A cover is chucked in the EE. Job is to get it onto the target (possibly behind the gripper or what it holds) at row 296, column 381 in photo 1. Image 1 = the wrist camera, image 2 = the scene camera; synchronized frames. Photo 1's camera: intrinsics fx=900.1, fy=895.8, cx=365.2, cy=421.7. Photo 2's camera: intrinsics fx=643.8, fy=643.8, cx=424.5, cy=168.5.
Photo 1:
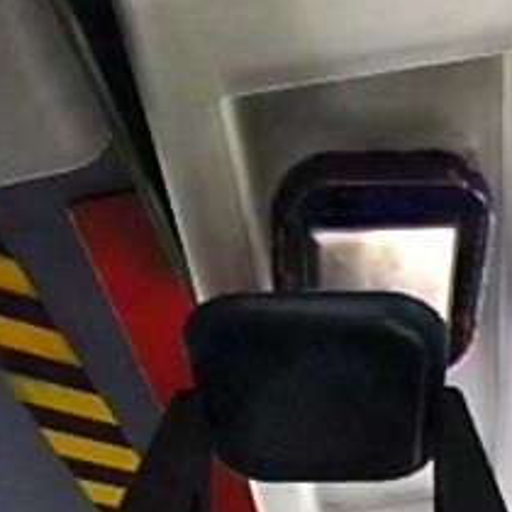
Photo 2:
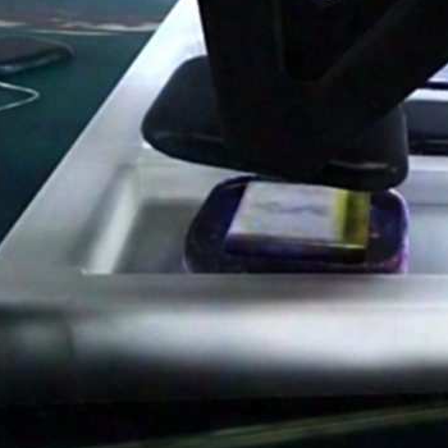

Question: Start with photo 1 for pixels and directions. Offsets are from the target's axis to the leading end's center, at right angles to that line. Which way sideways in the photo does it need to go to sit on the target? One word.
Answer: right

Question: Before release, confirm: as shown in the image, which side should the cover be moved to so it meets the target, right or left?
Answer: Right

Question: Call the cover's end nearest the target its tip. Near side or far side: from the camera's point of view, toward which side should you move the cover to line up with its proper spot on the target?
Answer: Far side

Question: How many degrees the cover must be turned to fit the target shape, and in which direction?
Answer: 2° clockwise

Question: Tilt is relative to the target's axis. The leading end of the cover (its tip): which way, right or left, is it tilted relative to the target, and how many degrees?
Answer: Right, 7°

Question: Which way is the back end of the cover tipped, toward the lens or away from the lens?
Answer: Away from the lens

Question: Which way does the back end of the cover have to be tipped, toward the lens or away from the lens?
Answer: Toward the lens
